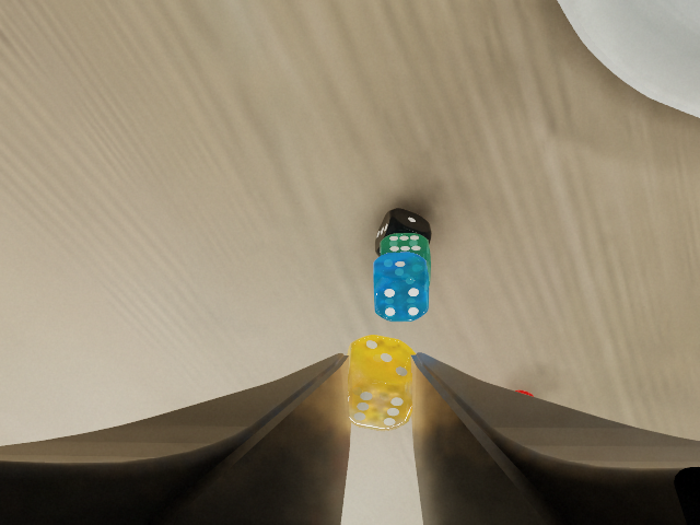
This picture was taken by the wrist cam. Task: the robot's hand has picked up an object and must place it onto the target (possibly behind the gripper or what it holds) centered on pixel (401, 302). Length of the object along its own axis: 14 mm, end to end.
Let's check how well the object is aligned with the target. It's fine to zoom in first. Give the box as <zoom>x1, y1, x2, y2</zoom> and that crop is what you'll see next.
<zoom>250, 240, 490, 480</zoom>
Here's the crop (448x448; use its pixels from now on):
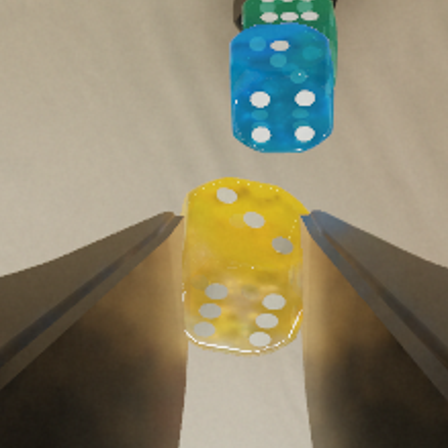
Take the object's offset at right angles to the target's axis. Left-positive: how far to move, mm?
-6.1 mm
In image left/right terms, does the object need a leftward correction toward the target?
No
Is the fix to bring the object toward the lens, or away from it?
Away from the lens, 0.8 mm.
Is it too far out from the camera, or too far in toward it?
Too far in toward the camera, 0.8 mm.
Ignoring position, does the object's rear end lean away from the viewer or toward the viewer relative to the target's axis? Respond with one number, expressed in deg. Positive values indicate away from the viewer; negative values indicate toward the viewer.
0.6
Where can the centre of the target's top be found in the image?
(282, 117)
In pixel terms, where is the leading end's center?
(239, 220)
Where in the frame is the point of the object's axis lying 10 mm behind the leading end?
(238, 286)
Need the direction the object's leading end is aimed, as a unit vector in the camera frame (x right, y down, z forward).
[0.05, -0.54, 0.84]
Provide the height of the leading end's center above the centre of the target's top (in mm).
20.6
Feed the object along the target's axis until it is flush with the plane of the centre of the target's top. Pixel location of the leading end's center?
(237, 114)
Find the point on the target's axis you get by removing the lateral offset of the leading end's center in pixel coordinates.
(292, 223)
